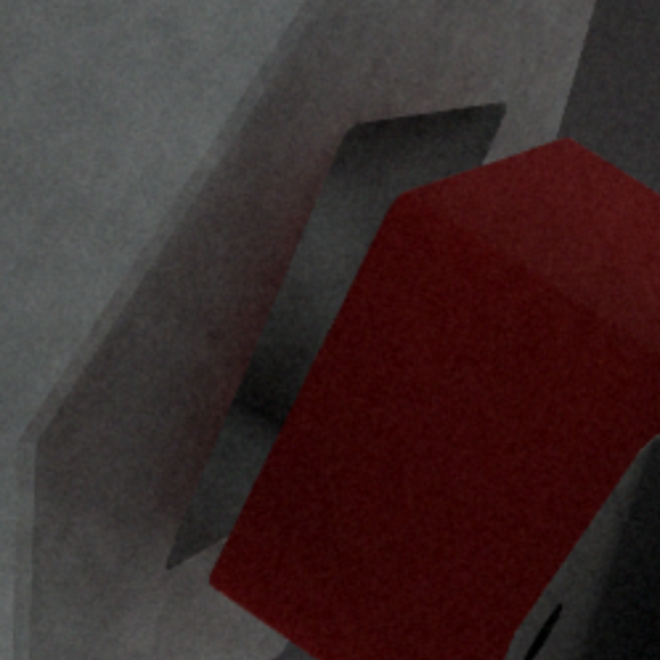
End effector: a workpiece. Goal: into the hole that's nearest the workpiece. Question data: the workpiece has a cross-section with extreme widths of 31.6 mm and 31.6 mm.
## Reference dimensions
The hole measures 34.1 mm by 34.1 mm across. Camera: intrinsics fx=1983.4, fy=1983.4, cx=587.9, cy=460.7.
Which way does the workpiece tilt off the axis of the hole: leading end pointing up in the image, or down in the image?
up

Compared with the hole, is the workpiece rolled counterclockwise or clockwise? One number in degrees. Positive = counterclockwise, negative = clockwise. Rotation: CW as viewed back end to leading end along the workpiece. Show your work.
Across its leading end, its midline runs from (308, 521) to (491, 159)
Matched to the hole, that would run from (300, 525) to (498, 157)
So it's rolled about 5° counterclockwise
So: 5

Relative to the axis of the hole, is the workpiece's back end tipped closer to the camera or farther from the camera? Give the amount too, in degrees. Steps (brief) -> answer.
Leading end at (396, 348)
10 mm back along its center line: (510, 423)
If it were straight, that would be at (516, 414)
The difference has a component of 0.3 px closer to the camera
At about 2.54 px/mm, that's 0.3 / 2.54 = 0.1 mm
Its back end leans asin(0.1 / 10) = 1° that way, so its leading end points farther from the camera
So: closer, 1 degree

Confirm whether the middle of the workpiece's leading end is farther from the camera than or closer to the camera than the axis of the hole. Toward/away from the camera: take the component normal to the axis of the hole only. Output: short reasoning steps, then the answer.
Leading end at (396, 348), hole at (348, 320)
Gap along the axis ≈ 5.2 mm
Pushed straight in, it lands at (333, 314)
Its miss has a component of 15.9 px closer to the camera
Scale that way ≈ 3.83 px/mm
Offset = 15.9 / 3.83 = 4.2 mm
So: closer

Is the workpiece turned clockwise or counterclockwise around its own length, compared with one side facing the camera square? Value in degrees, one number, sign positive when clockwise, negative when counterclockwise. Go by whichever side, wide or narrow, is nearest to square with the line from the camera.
-24
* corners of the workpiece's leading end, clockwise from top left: (394, 191), (570, 132), (397, 465), (200, 589)
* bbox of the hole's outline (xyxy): [160, 100, 510, 575]
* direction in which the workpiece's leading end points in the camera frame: [-0.83, -0.54, 0.15]
